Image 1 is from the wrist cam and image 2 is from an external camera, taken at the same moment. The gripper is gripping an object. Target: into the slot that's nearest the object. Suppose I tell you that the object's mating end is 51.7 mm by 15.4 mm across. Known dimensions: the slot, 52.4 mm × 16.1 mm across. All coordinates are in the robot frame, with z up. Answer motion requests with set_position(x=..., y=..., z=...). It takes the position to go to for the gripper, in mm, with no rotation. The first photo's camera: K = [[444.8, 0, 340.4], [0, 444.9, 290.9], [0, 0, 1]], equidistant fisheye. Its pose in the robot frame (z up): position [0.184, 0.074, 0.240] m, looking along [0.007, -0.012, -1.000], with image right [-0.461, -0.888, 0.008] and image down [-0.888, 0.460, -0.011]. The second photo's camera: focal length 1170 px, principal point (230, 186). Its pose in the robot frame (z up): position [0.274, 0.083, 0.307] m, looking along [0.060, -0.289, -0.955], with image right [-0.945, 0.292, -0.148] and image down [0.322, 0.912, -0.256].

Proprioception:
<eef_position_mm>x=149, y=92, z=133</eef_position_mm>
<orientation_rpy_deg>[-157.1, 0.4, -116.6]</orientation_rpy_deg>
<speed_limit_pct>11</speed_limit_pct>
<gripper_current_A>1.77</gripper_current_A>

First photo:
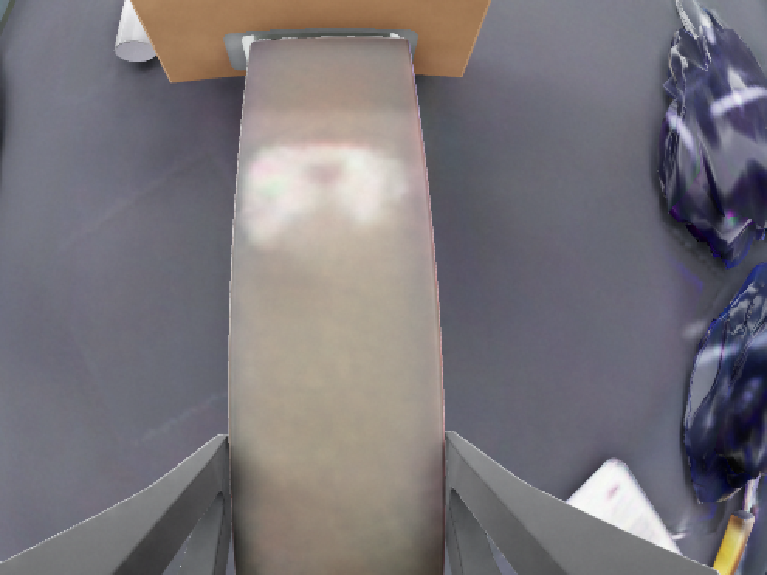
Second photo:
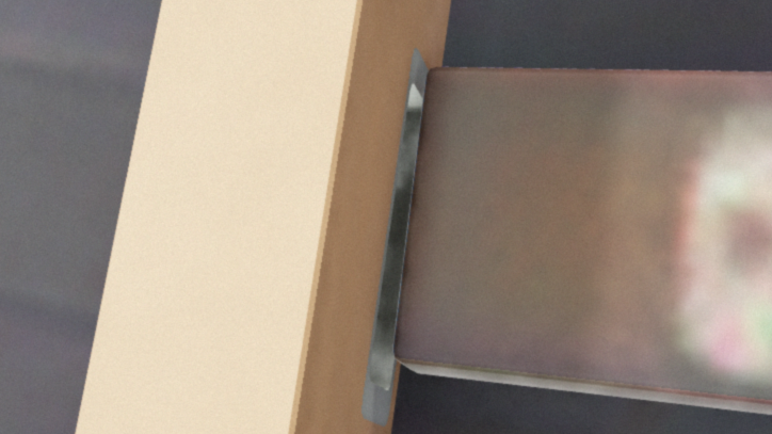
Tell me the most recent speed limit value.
11%
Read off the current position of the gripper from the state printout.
x=149, y=92, z=133
